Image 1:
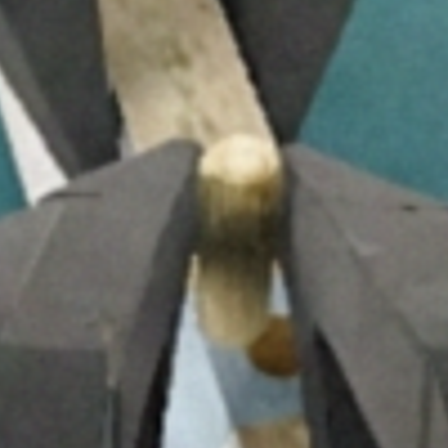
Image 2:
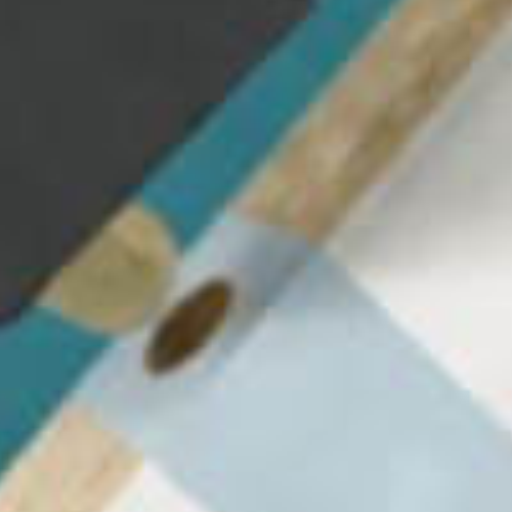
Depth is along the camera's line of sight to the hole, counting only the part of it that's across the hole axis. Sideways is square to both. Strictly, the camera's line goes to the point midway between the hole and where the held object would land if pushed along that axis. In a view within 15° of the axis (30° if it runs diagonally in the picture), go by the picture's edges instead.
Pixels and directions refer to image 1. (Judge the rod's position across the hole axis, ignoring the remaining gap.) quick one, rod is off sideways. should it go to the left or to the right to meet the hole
to the right
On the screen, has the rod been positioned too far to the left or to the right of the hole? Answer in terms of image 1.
It has been positioned too far to the left.
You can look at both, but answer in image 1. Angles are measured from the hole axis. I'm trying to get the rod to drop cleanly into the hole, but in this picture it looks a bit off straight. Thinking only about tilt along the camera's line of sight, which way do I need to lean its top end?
Toward the camera
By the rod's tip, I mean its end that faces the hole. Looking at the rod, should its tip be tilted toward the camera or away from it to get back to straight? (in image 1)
away
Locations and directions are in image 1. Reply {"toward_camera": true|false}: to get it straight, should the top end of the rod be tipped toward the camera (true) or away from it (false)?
{"toward_camera": true}
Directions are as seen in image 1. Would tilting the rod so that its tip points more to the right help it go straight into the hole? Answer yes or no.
no
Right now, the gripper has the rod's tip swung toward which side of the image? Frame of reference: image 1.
Right
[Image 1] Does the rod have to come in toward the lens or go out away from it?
out
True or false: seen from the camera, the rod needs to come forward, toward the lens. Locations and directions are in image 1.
False
